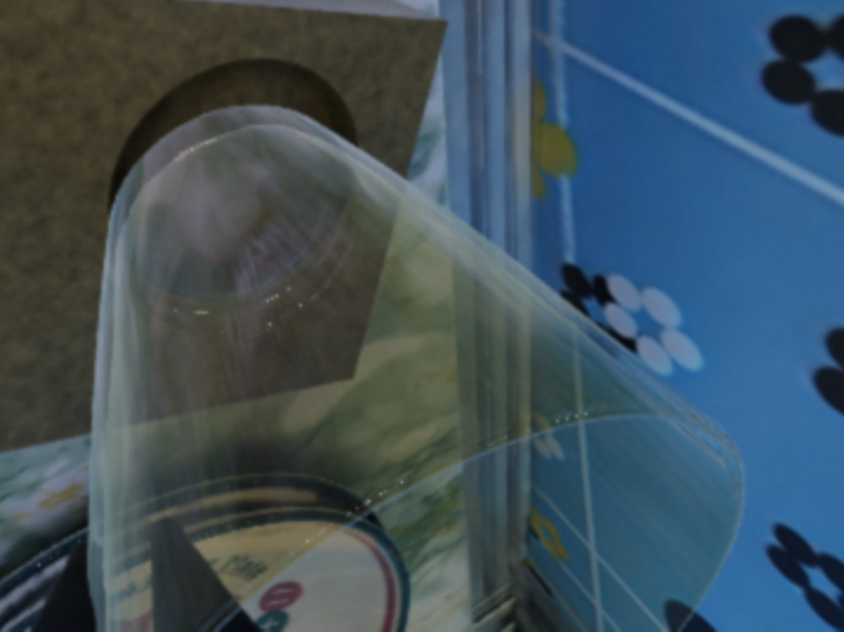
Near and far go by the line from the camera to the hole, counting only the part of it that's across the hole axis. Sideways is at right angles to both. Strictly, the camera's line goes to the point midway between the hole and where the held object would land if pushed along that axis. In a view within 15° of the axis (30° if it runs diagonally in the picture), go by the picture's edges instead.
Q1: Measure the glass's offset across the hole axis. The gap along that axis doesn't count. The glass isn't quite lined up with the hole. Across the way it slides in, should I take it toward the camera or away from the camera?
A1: toward
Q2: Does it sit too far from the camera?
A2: Yes.
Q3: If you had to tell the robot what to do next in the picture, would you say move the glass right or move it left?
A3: I'd say move it right.
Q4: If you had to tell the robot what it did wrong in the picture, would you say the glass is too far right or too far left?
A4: I'd say it's too far left.
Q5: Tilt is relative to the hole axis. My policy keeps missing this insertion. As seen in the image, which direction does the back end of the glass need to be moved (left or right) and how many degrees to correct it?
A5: Right, 6 degrees
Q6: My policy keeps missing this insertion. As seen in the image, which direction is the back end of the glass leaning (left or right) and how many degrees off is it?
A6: Left, 6 degrees
